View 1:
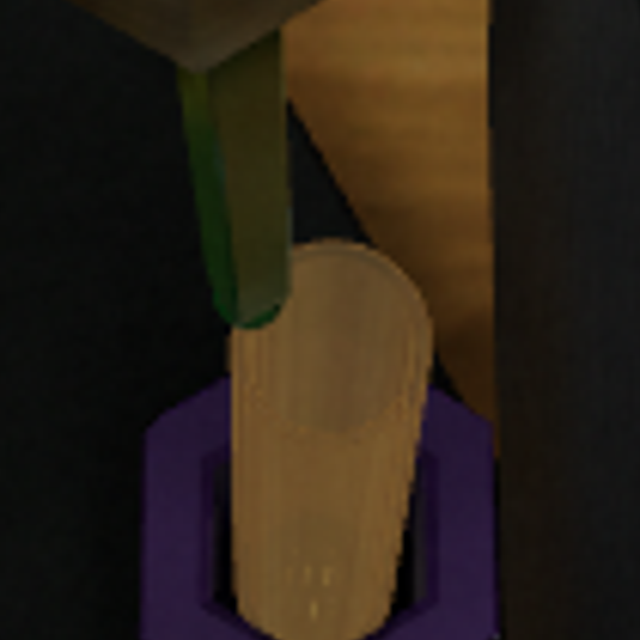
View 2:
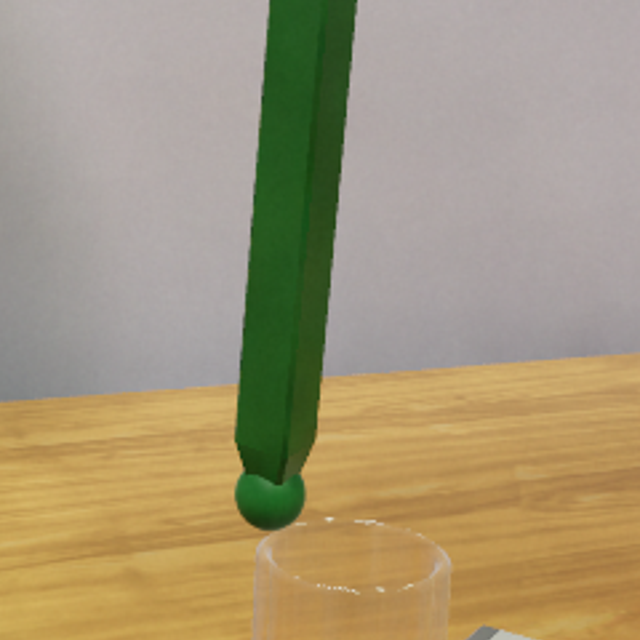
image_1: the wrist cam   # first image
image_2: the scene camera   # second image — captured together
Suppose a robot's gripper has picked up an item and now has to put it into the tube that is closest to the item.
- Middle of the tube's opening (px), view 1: [331, 342]
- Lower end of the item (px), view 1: [250, 296]
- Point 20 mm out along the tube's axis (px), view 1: [338, 253]
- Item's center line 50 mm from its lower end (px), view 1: [237, 150]
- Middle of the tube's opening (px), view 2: [353, 552]
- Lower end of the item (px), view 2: [267, 527]
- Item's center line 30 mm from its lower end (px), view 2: [307, 64]
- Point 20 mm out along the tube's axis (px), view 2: [368, 245]
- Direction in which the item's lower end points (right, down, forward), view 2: [-0.08, 0.97, 0.21]
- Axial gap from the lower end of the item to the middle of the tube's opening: 1 mm
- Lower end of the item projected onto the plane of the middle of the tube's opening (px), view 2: [266, 549]
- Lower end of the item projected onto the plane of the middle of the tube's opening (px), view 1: [250, 302]

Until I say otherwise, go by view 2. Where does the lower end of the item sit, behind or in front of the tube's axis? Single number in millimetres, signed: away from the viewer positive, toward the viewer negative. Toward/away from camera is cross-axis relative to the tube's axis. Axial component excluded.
0

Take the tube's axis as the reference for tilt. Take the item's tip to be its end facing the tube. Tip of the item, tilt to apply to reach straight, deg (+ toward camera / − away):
6.0°

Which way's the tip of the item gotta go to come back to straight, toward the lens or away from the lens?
Toward

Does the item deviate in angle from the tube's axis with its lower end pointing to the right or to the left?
Left

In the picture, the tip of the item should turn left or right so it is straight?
right
